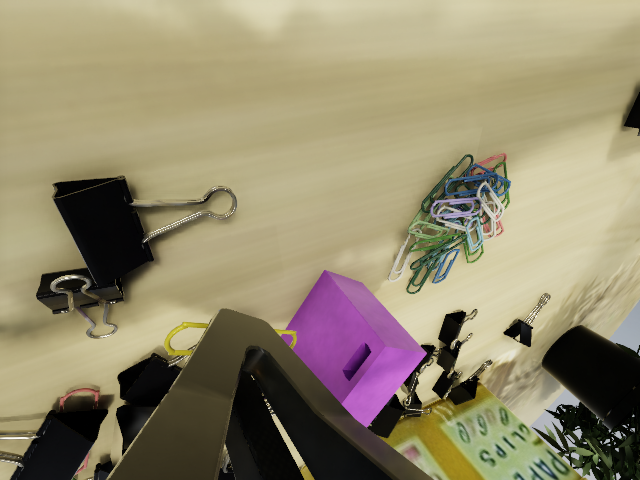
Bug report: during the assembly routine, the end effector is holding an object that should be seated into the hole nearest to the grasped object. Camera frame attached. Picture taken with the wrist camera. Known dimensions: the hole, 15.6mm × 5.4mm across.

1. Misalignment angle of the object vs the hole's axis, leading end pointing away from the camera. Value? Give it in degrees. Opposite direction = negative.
+6
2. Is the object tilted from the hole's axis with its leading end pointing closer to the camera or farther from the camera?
Farther
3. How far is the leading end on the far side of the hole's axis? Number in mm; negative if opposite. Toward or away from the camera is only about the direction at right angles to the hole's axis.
+2.4
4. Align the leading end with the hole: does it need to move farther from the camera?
No
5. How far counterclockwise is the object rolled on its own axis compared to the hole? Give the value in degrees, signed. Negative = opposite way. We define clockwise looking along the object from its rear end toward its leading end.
+3
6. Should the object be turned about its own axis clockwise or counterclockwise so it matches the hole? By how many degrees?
3 degrees clockwise
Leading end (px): (294, 345)
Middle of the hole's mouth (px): (356, 361)
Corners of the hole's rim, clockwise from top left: (364, 340), (372, 351), (348, 382), (341, 370)
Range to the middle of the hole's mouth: 12.4 cm
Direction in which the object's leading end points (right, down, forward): [0.67, 0.27, 0.69]
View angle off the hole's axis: 41 degrees
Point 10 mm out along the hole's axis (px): (337, 359)
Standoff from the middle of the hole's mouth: 28.1 mm
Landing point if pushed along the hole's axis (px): (352, 352)
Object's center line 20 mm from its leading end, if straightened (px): (239, 338)
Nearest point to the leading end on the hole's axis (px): (297, 354)
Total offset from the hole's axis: 3.6 mm
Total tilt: 7 degrees
